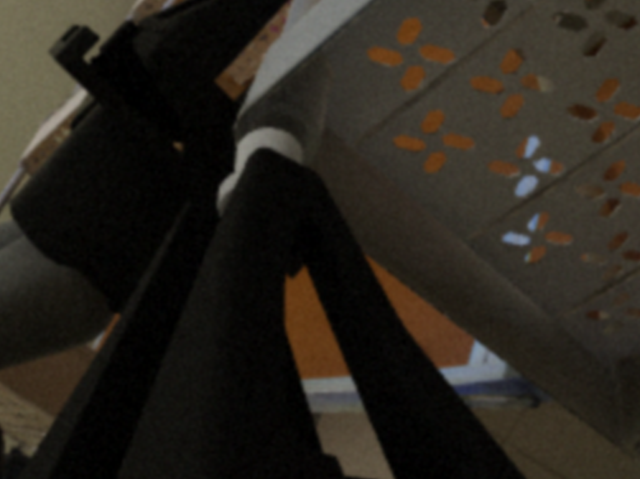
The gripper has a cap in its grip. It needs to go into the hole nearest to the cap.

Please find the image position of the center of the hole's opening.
(278, 138)
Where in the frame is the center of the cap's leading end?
(269, 148)
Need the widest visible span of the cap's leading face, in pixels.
65 px
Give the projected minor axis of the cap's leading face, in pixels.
43 px
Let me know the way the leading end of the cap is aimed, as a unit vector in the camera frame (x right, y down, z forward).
[-0.01, -0.74, 0.67]
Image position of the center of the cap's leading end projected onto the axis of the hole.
(267, 183)
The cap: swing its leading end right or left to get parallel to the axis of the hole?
right
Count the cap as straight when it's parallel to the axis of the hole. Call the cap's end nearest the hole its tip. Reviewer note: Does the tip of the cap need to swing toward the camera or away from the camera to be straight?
The tip needs to swing 11° away from the camera.
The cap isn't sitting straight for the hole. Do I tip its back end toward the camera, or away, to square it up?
Toward
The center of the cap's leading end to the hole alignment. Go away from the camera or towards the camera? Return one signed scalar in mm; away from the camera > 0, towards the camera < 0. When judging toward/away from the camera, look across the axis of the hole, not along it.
9.0
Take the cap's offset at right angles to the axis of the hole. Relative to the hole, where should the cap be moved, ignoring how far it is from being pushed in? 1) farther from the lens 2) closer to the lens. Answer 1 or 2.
1
